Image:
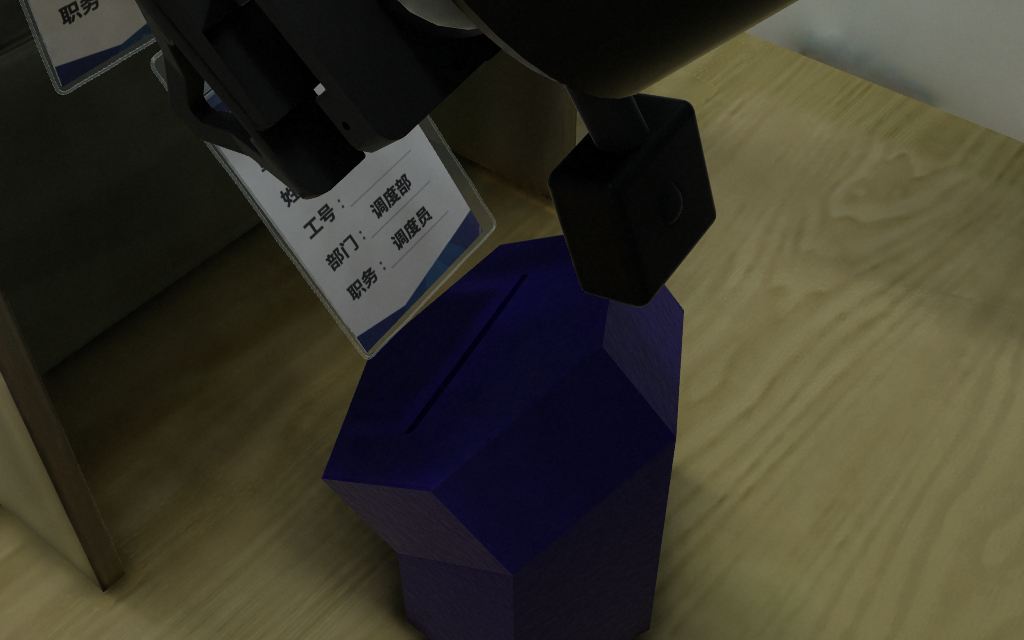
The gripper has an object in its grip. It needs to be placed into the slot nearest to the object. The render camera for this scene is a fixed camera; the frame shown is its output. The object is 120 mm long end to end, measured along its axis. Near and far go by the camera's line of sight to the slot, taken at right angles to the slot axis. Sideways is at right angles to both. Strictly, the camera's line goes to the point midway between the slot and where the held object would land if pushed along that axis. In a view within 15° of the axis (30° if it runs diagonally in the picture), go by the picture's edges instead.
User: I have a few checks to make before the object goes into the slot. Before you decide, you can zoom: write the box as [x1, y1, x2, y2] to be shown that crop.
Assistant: [260, 110, 700, 550]
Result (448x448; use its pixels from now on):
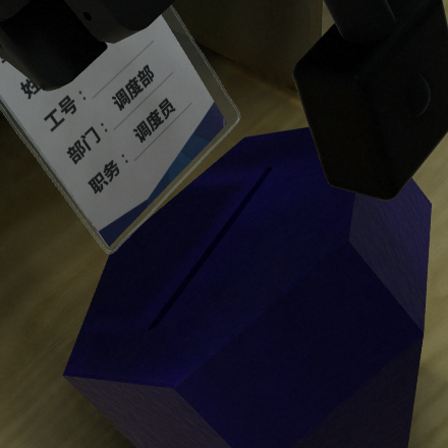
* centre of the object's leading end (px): (179,186)
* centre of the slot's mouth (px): (213,245)
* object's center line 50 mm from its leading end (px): (100,68)
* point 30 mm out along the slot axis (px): (160,185)
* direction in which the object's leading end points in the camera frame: [0.49, 0.76, 0.43]
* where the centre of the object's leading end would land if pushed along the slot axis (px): (223,236)
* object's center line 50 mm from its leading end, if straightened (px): (85,79)
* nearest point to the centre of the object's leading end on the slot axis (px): (168,195)

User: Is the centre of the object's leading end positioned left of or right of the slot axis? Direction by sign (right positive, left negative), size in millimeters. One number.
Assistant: 4.7

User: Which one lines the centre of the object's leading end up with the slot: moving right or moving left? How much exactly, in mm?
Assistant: left, 4.7 mm

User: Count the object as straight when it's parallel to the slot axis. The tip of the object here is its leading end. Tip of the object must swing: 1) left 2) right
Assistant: 2

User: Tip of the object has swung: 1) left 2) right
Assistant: 1
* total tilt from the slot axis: 7°
